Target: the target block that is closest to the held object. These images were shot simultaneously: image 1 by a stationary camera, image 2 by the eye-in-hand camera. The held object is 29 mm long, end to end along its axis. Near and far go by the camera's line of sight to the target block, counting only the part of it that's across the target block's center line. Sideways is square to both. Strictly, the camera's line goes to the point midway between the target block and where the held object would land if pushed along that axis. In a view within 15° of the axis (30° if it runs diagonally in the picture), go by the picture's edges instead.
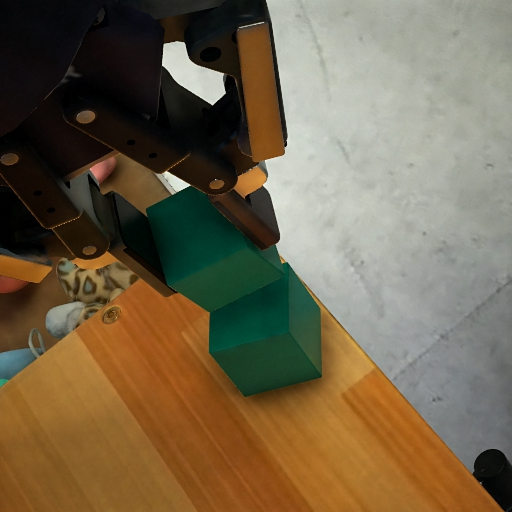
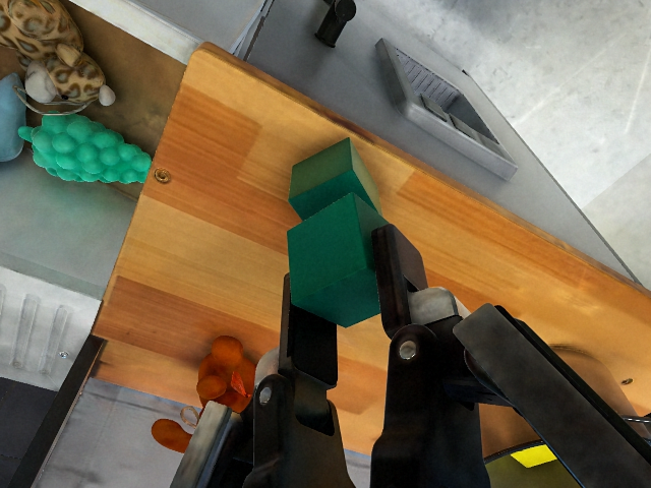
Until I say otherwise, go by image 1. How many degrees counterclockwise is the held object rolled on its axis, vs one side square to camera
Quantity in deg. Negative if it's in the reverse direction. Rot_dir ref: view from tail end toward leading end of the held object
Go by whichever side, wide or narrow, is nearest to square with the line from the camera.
-32

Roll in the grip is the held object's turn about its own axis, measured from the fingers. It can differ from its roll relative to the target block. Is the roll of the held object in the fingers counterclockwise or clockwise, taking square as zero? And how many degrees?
counterclockwise, 1°

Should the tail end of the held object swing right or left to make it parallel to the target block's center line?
right

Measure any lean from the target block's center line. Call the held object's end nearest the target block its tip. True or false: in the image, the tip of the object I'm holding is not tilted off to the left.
True

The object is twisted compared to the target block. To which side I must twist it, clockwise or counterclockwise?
Clockwise

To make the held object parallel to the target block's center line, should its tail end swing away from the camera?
yes

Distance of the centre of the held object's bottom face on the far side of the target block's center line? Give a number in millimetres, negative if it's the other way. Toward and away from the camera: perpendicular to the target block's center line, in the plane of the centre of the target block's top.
2.2

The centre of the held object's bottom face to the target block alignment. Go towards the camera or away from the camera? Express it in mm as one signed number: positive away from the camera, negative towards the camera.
-2.2

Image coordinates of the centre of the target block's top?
(248, 306)

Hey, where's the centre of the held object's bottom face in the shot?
(235, 256)

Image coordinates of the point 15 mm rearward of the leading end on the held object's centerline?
(214, 241)

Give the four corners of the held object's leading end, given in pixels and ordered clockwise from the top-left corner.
(186, 238), (261, 200), (286, 276), (209, 313)

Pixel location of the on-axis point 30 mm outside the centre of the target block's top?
(209, 254)

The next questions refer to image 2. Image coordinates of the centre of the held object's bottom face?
(343, 229)

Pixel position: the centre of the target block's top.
(336, 212)

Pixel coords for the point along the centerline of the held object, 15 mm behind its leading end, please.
(348, 264)

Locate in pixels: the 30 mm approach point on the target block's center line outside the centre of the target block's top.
(338, 262)

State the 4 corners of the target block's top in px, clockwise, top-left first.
(286, 200), (352, 168), (385, 224), (323, 250)

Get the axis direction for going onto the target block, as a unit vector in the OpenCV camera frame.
[0.00, -0.63, 0.77]

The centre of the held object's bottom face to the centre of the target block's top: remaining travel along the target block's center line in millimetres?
20.0 mm

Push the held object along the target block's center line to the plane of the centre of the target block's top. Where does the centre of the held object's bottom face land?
(341, 199)

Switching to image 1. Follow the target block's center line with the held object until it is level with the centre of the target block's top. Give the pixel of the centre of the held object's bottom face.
(260, 291)

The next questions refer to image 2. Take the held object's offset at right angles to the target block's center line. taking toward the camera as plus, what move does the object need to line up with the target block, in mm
-6.5 mm
